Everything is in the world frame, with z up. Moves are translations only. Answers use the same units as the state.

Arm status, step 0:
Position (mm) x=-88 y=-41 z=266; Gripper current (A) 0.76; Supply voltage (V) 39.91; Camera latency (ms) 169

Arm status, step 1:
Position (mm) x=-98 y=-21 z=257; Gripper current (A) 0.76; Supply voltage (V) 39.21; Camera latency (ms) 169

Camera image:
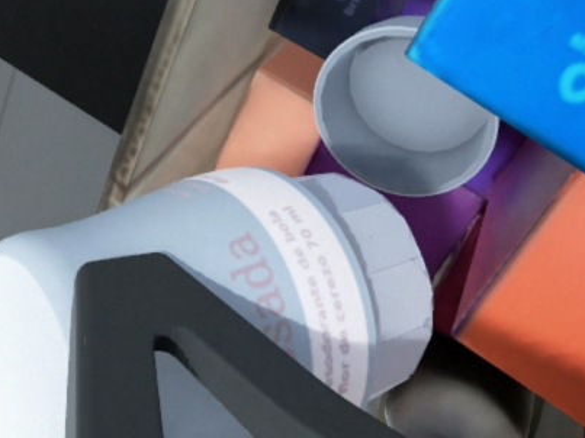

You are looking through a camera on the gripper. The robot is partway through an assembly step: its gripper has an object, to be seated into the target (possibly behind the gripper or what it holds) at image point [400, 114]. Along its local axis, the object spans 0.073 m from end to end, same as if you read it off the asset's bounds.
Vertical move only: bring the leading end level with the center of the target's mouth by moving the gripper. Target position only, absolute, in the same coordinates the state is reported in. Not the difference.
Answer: x=-98 y=-21 z=183
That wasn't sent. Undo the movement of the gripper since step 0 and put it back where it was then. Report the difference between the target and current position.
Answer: x=10 y=-20 z=9
